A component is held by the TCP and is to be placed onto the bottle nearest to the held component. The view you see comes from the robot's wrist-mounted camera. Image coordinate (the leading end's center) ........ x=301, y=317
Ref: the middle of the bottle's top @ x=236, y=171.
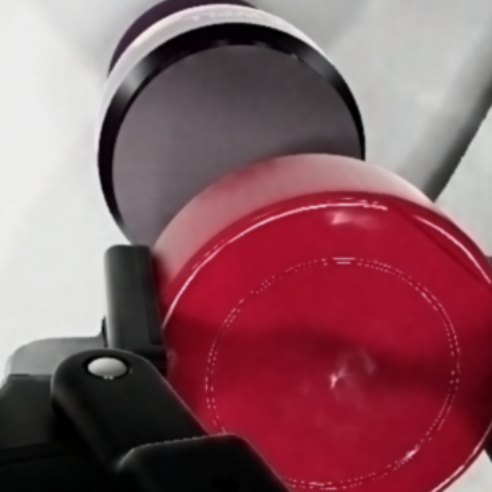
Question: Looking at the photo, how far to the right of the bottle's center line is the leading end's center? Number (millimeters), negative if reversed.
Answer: 7
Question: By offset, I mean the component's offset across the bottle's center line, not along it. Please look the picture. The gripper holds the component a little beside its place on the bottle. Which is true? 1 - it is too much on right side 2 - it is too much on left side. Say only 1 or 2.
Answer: 1
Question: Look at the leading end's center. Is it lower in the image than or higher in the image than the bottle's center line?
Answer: Lower
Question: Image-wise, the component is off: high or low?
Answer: Low
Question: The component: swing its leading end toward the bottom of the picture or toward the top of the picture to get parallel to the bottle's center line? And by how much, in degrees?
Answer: 3.4° down
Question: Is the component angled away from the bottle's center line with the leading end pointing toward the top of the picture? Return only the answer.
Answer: Yes
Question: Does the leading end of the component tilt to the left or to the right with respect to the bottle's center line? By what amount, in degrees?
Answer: 3.3° left
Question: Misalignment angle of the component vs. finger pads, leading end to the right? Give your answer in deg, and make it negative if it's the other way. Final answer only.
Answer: -0.6
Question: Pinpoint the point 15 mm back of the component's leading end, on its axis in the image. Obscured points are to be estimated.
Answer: x=322, y=358
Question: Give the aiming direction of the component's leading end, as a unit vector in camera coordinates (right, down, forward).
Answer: [-0.03, -0.35, 0.94]
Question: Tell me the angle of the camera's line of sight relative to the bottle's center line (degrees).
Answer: 12.5
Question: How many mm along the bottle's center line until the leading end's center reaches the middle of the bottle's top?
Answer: Can't tell exactly from nearly end-on: about 14 to 35 mm. A look from the side would settle it.
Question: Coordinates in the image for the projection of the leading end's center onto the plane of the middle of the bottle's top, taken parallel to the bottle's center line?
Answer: x=276, y=260
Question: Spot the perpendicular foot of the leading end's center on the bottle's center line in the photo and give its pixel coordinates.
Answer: x=254, y=213
